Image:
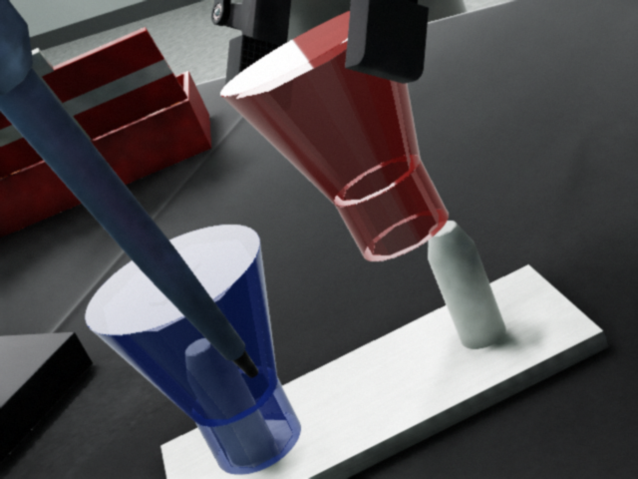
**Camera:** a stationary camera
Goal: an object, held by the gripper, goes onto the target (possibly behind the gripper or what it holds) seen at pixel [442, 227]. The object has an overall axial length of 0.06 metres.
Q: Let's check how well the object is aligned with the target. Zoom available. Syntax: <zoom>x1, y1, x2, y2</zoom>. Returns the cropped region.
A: <zoom>300, 120, 470, 290</zoom>
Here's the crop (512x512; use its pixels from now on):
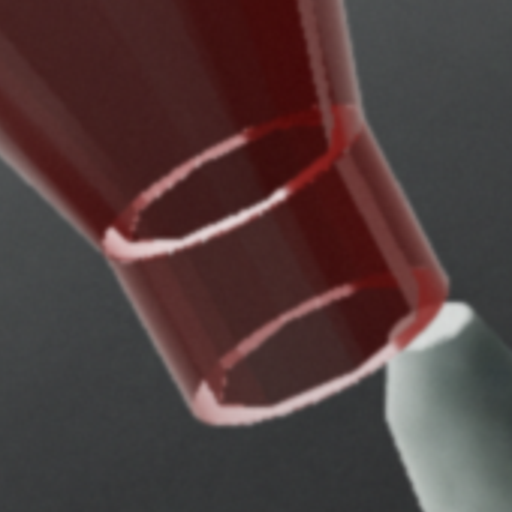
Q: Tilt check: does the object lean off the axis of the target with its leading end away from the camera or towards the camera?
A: towards
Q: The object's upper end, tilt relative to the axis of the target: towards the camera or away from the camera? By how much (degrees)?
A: away, 7°
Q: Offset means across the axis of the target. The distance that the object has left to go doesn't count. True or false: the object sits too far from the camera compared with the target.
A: False
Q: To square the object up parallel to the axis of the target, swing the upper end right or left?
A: right
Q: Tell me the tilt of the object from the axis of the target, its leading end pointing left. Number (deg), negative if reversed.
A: -6
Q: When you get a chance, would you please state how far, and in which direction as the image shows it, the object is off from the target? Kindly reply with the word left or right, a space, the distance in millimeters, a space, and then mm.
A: left 10.2 mm
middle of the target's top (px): (429, 323)
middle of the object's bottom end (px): (320, 347)
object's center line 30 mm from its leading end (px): (172, 71)
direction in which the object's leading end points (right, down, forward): [0.47, 0.83, 0.30]
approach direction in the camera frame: [0.37, 0.83, 0.42]
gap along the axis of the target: 2.5 mm
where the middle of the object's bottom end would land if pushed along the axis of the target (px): (329, 369)
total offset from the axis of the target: 10.3 mm
